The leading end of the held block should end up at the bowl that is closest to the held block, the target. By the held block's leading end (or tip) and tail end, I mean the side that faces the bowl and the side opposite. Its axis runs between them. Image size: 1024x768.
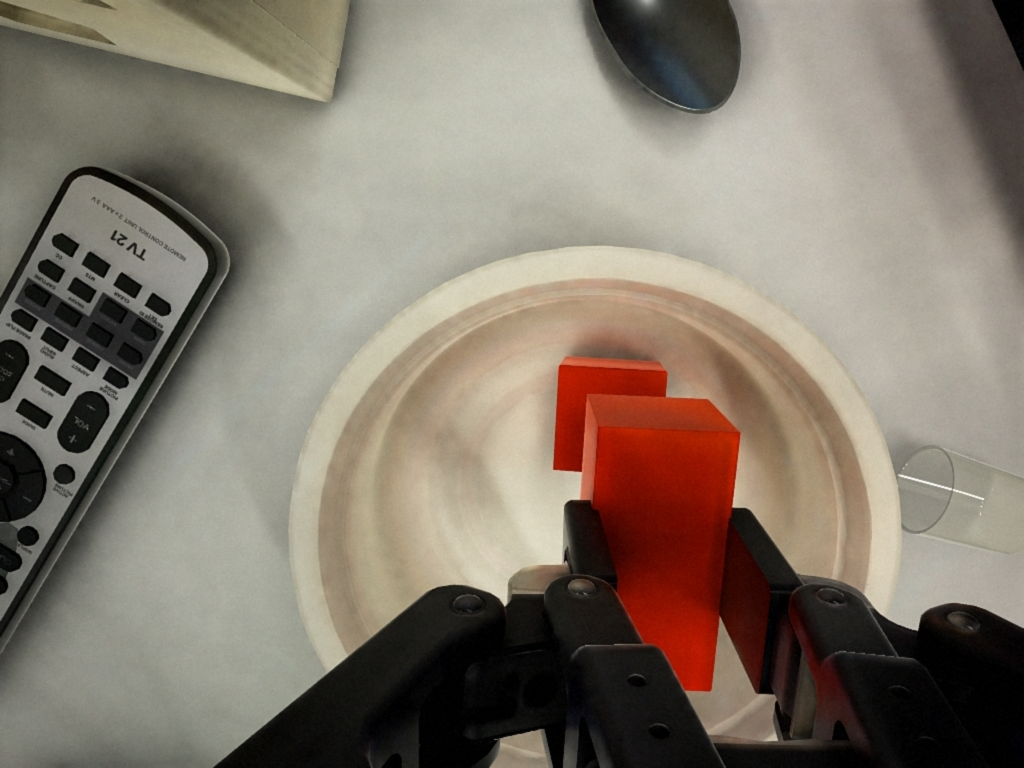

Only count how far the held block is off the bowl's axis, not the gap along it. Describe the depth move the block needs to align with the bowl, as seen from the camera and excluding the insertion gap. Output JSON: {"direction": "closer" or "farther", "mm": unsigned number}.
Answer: {"direction": "farther", "mm": 8.9}
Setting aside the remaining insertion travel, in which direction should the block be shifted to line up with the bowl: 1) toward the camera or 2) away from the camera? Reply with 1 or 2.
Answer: 2
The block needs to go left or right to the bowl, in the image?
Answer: Left
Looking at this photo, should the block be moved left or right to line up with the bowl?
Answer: It should be moved left.
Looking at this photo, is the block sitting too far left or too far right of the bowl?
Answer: It's sitting too far right.
